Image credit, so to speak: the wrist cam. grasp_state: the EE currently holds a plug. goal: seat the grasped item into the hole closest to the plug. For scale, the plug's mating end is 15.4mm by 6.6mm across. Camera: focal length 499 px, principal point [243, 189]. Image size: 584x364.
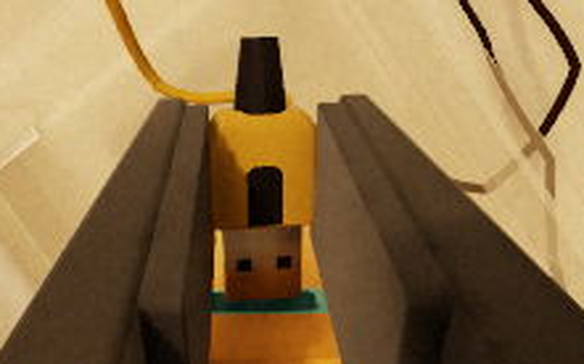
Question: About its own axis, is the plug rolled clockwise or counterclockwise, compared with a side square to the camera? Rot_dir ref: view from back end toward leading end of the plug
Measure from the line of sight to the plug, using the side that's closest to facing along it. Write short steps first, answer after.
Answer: Across its leading end, its midline runs from [224, 295] to [299, 289]
Square to the camera, that would run from [224, 292] to [299, 292]
So it's rolled about 9° counterclockwise
Answer: Counterclockwise
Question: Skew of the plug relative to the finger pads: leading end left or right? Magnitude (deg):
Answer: 0°
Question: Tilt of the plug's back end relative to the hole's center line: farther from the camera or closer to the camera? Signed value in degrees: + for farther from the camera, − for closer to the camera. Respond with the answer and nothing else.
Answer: -10
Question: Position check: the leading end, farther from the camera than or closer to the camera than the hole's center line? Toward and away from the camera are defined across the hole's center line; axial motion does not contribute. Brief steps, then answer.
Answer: Leading end at [262, 292], hole at [262, 300]
Gap along the axis ≈ 2.6 mm
Pushed straight in, it lands at [262, 308]
Its miss has a component of 7.6 px closer to the camera
Scale that way ≈ 2.27 px/mm
Offset = 7.6 / 2.27 = 3.3 mm
Answer: Closer
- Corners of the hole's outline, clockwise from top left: [210, 291], [312, 290], [320, 310], [206, 312]
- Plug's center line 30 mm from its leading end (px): [260, 104]
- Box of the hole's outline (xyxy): [206, 290, 320, 312]
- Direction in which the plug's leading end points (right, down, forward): [0.02, 0.95, 0.31]
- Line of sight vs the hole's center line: 69°
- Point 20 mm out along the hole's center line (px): [261, 181]
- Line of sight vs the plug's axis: 60°
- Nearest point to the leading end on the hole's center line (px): [262, 285]
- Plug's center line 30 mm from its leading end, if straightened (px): [260, 102]
